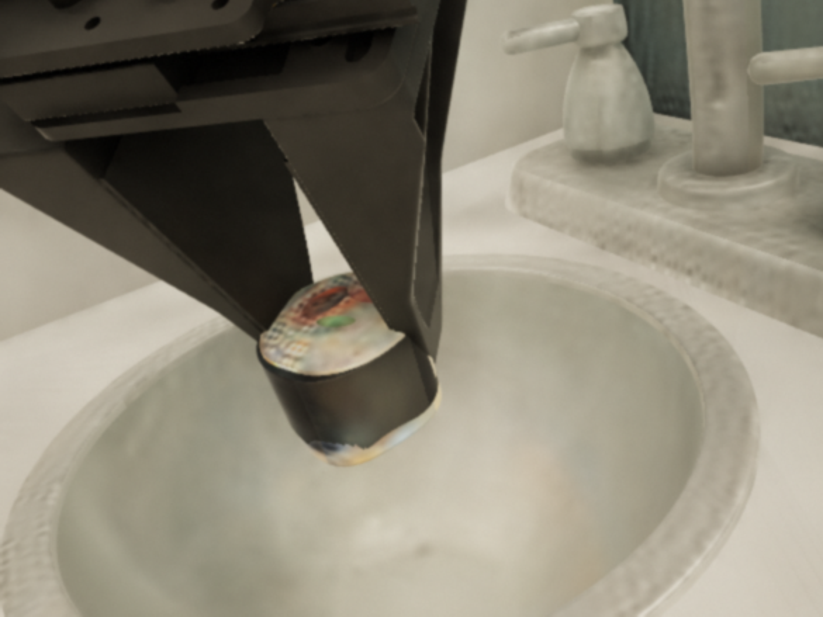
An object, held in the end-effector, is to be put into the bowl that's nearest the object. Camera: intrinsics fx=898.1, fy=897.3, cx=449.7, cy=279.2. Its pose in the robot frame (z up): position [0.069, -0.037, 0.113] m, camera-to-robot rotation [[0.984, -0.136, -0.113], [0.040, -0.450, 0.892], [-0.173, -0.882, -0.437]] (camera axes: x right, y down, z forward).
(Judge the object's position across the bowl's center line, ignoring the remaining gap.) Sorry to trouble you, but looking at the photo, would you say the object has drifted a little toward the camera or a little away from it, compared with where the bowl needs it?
toward

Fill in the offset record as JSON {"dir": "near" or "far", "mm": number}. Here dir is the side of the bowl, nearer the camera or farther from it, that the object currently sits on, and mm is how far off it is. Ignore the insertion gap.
{"dir": "near", "mm": 6.8}

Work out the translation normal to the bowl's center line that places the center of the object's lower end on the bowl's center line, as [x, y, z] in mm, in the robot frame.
[-0.1, 7.0, 0.0]

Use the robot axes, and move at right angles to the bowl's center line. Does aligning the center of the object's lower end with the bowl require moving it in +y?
Yes

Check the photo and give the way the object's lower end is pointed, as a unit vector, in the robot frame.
[0.04, 0.13, -0.99]

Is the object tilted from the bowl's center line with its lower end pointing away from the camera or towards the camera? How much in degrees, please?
Away, 6°

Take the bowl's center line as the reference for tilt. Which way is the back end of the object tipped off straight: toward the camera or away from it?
The back end is tipped toward the camera.

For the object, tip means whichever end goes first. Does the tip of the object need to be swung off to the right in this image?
No.
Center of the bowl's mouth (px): (375, 411)
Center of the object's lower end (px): (368, 412)
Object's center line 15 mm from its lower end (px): (348, 358)
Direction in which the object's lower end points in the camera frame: [0.22, 0.81, 0.54]
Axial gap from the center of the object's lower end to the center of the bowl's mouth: 4.8 mm
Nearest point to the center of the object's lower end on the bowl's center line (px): (371, 393)
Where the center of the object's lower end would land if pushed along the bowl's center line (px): (372, 430)
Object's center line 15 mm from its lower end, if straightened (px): (352, 352)
